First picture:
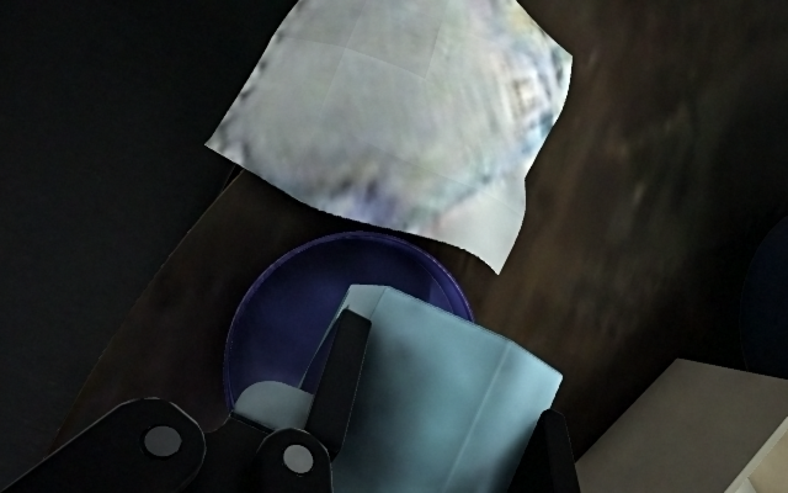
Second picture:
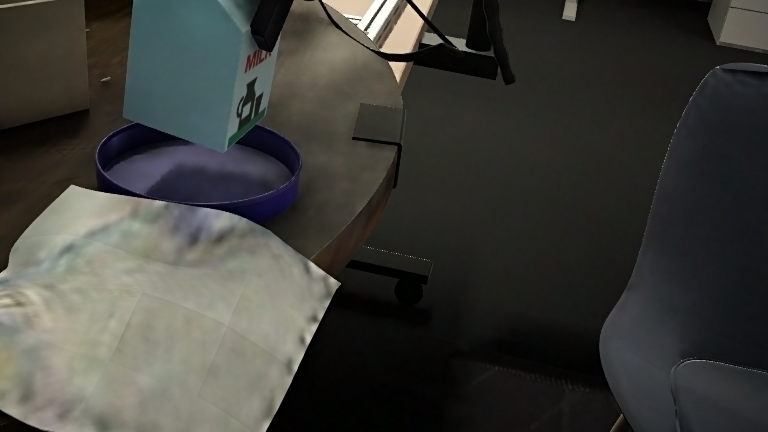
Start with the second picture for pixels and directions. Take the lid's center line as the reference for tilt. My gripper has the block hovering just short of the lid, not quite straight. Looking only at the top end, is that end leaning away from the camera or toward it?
Toward the camera.
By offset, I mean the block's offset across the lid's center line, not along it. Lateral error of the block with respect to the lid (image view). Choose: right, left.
Left
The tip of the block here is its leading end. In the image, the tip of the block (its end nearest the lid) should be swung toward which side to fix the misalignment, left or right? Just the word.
right
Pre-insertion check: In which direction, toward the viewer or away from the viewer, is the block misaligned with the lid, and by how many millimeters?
Away from the viewer, 4.1 mm
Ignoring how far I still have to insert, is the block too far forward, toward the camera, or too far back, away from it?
It's too far back.
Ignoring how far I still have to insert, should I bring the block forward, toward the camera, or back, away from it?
I should bring it forward.
